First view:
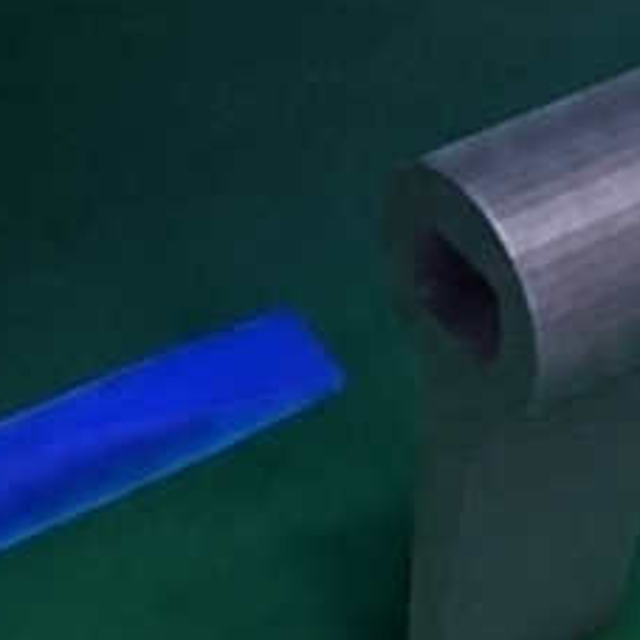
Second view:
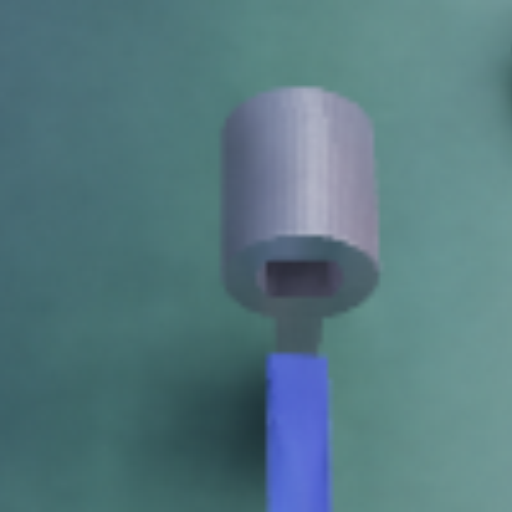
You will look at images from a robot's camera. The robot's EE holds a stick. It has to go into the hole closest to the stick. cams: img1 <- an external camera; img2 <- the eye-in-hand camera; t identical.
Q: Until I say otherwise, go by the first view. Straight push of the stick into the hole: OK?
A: Yes. It's lined up and straight, so slide it straight in.

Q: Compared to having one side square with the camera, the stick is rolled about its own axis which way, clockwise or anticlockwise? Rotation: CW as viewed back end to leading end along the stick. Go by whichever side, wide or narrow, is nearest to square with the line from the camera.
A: anticlockwise
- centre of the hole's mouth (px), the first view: (456, 295)
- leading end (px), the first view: (318, 346)
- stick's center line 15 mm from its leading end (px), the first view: (154, 418)
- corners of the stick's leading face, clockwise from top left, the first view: (290, 304), (348, 377), (347, 387), (289, 315)
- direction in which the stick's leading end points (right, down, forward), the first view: [0.78, -0.44, 0.45]
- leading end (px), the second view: (297, 356)
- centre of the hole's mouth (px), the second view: (300, 278)
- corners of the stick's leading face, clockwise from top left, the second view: (267, 352), (328, 355), (327, 360), (266, 357)
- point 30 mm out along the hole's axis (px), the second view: (304, 466)
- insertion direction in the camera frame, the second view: [0.01, -0.91, 0.42]
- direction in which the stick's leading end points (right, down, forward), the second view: [0.00, -0.91, 0.42]
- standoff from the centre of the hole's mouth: 13.1 mm
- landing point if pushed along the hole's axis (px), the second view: (296, 277)
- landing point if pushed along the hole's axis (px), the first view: (452, 286)
